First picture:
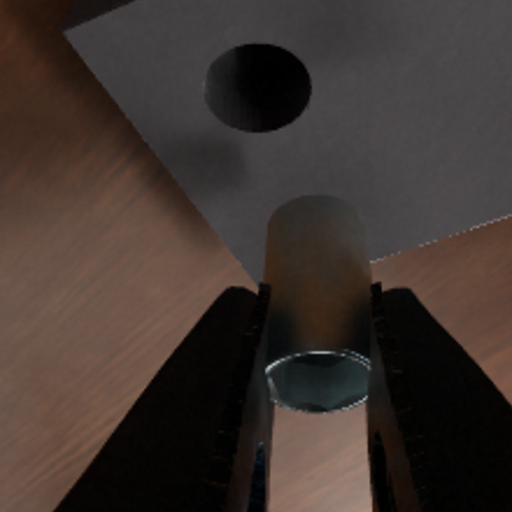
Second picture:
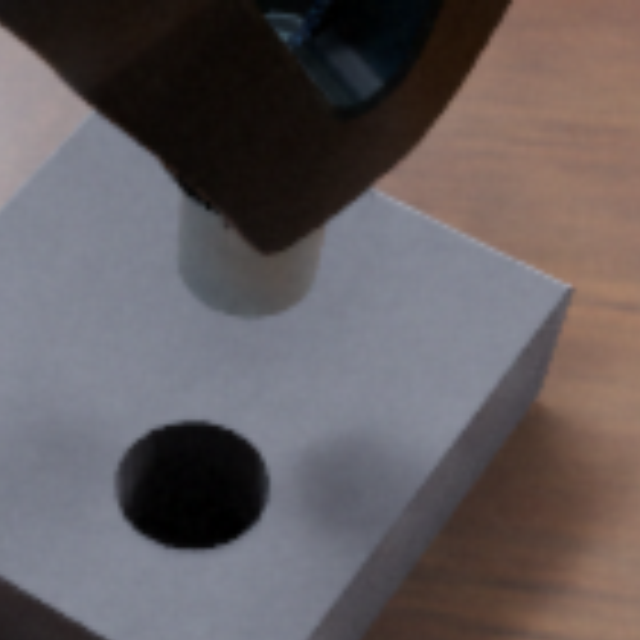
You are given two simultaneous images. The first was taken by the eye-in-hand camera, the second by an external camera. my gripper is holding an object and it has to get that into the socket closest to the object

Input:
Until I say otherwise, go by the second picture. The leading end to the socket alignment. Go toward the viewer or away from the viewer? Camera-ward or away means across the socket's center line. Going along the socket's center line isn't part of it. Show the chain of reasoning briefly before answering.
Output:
The second picture: leading end at (246, 264), socket at (192, 484)
The first picture: leading end at (316, 226), socket at (257, 90)
Let g be the gap along the axis, d the offset away from the second picture's camera, and s the offset to the right in the second picture
s ≈ 4.2 mm
In the second picture it looks 18.8 mm out along the axis: 0.6 g + 0.8 d - 0.02 s = 18.8
In the first picture it looks 7.2 mm across the axis (right is positive): 0.84 d - 0.55 s = 7.2
Solving: g = 16.4 mm, d = 11.3 mm
So: Toward
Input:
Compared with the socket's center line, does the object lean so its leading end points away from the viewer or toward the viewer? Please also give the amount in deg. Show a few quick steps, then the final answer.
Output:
If it were straight, the object would be seen about 44° from end-on
It's seen about 42° from end-on
Its back end leans 44 - 42 = 2° toward the viewer, so its leading end points away from the viewer
So: Away, 2°
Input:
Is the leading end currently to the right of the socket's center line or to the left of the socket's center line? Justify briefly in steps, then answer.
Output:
Leading end at (246, 264), socket at (192, 484)
Gap along the axis ≈ 16.4 mm
Pushed straight in, it lands at (239, 390)
Its miss has a component of 43.1 px to the right
Scale that way ≈ 10.37 px/mm
Offset = 43.1 / 10.37 = 4.2 mm
So: Right
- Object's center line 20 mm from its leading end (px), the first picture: (319, 380)
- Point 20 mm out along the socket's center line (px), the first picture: (258, 192)
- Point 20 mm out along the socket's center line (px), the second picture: (194, 335)
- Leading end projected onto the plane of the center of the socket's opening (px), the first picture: (307, 144)
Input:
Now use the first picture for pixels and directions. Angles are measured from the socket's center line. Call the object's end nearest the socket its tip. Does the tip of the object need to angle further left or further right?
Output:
Further left
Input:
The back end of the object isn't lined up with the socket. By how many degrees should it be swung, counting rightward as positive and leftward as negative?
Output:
+4°
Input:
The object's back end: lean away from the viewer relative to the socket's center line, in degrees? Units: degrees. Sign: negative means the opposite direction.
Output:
1
